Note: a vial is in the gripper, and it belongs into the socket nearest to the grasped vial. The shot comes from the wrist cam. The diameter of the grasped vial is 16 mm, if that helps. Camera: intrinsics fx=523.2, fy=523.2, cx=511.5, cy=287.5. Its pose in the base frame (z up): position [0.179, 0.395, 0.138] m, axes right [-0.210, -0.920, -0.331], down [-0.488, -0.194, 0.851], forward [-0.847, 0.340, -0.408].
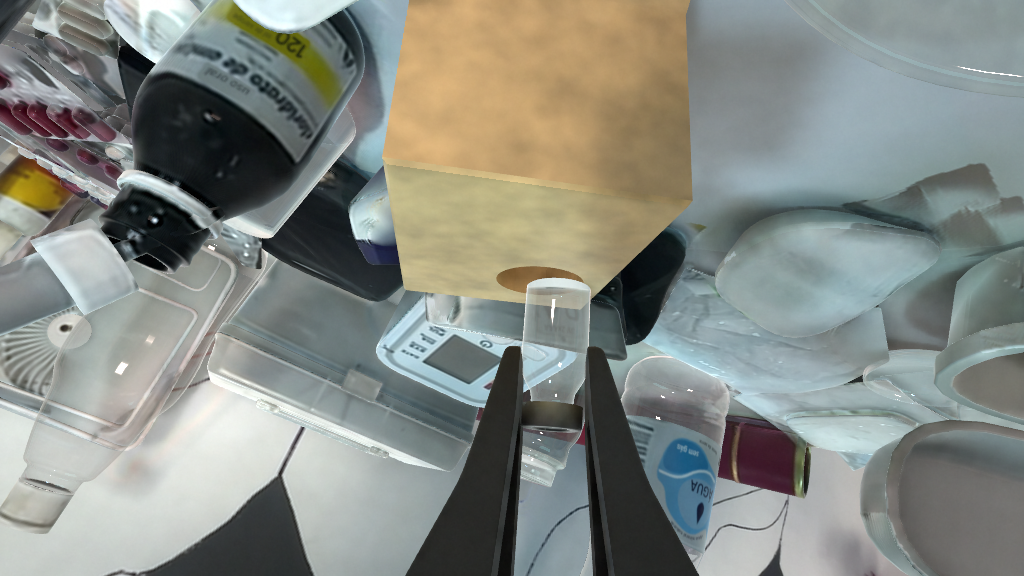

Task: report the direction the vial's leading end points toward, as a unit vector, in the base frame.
[0.16, 0.22, -0.96]

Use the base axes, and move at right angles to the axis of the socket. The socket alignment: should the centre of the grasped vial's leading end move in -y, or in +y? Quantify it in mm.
3.8 mm +y

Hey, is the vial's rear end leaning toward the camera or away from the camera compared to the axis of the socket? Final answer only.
toward

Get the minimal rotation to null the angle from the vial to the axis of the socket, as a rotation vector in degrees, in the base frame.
[0, -2, 0]

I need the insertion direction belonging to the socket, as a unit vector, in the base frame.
[0.19, 0.22, -0.96]

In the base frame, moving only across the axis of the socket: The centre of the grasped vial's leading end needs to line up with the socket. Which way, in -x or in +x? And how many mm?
4.2 mm +x

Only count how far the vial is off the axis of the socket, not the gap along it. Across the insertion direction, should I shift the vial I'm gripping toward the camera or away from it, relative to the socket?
I should shift it toward the camera.

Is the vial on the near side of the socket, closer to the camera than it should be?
No

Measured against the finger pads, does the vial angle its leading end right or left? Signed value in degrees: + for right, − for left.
3
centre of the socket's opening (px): [539, 281]
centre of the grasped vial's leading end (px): [558, 289]
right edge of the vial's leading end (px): [590, 291]
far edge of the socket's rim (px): [539, 295]
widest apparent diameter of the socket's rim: 88 px
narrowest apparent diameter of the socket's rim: 28 px
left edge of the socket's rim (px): [496, 279]
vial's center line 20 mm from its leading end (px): [554, 367]
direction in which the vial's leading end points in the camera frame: [0.08, -0.94, 0.34]
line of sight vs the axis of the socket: 71°
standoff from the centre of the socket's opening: 0.5 mm
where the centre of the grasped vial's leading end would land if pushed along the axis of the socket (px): [558, 287]
